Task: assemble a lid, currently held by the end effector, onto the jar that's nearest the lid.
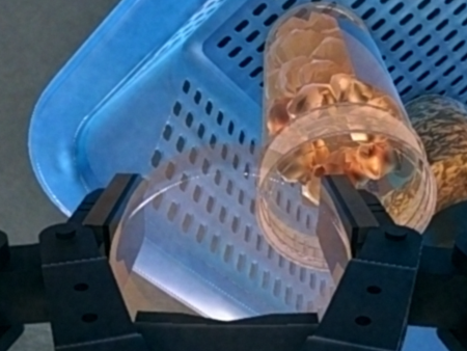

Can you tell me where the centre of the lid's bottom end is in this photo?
(230, 247)
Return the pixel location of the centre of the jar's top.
(347, 209)
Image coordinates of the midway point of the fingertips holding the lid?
(231, 209)
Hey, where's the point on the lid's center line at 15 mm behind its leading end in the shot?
(230, 280)
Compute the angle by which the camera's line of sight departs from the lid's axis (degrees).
30 degrees
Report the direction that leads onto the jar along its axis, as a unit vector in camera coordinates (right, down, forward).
[0.09, -0.46, 0.88]
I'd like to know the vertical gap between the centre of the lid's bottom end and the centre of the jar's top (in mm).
27 mm
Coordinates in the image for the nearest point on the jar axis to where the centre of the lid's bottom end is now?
(358, 275)
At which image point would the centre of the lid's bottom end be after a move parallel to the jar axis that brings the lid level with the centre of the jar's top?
(236, 181)
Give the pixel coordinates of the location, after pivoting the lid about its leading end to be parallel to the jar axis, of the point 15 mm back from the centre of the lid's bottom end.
(226, 292)
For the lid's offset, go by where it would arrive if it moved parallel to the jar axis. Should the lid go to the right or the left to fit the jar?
It should go to the right.
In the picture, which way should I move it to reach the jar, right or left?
right
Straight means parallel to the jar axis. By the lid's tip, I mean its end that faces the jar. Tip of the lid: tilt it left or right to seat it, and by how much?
Right by 5°
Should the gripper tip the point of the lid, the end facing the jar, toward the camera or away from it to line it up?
Toward the camera
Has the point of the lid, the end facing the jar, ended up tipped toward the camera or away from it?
Away from it
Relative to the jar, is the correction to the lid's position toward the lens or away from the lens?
Away from the lens
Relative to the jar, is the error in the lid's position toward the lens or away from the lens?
Toward the lens
